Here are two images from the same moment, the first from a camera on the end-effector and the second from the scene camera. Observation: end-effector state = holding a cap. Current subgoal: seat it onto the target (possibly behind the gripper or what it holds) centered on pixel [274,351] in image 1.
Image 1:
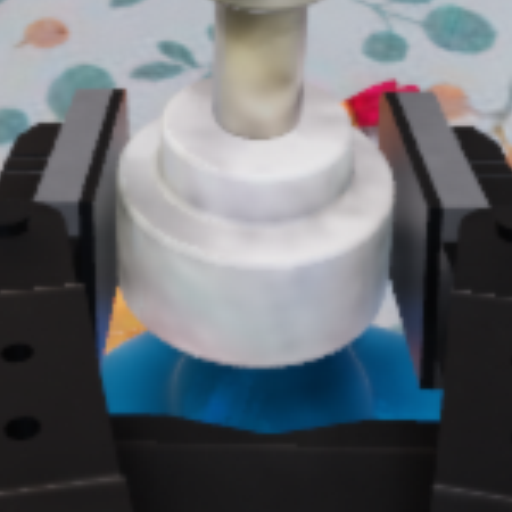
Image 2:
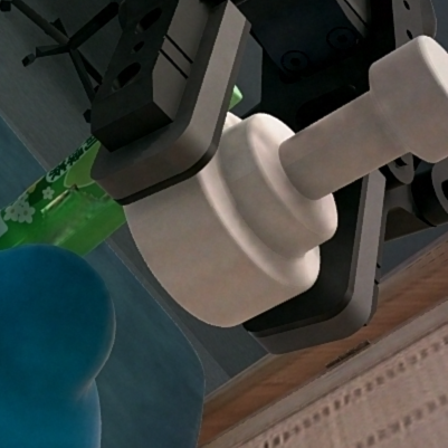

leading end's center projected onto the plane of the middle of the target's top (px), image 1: (247, 349)
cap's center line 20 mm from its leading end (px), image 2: (276, 184)
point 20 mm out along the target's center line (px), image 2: (177, 216)
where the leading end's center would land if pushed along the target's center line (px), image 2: (108, 291)
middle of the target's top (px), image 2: (94, 278)
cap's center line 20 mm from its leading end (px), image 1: (255, 145)
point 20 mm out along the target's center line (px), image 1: (280, 266)
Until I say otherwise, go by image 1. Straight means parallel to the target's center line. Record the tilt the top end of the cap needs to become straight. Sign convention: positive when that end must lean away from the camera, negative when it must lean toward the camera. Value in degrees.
-14.2°
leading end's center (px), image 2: (185, 234)
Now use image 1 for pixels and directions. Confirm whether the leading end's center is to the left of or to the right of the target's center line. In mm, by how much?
3.9 mm left
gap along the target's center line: 18.6 mm
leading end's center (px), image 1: (250, 270)
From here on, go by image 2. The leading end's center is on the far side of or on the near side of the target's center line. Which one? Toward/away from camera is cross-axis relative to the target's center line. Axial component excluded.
far side
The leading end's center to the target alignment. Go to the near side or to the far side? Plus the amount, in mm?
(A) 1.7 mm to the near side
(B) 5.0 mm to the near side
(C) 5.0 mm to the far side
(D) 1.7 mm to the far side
A
